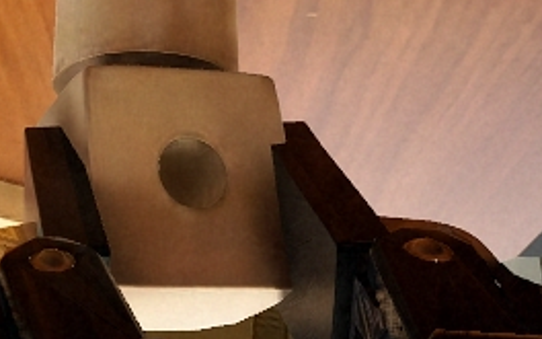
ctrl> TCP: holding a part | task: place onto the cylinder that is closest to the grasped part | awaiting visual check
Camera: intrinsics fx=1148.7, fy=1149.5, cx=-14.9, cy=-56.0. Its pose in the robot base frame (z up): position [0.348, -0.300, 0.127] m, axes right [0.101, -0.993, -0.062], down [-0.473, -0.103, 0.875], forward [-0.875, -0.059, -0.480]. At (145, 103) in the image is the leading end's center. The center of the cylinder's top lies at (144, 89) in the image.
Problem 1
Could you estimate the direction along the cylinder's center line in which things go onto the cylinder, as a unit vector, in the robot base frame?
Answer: [0.00, 0.00, -1.00]

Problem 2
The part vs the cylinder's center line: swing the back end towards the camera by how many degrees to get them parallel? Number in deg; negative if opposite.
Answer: +1

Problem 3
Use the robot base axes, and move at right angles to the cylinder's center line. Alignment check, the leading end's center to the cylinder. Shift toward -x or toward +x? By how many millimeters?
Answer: -x, 2.9 mm

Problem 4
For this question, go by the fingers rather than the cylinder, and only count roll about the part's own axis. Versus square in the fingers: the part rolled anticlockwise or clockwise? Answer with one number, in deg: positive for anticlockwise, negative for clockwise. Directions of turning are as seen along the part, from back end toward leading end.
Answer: -12

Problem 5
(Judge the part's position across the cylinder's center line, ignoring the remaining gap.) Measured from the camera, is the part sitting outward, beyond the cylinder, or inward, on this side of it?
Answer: Inward

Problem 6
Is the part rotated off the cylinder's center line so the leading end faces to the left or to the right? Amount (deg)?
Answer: left, 5°

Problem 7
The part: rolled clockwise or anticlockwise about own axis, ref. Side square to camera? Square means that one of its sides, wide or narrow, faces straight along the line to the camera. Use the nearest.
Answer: clockwise

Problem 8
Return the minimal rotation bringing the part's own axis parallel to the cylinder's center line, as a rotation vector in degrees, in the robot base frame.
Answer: [-5, 0, 0]
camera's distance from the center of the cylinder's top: 18.0 cm
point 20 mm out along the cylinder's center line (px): (145, 218)
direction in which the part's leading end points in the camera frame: [-0.03, -0.88, 0.48]
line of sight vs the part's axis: 70°
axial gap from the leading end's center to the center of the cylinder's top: 3.4 mm
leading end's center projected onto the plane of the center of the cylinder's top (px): (144, 82)
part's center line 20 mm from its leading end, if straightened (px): (145, 236)
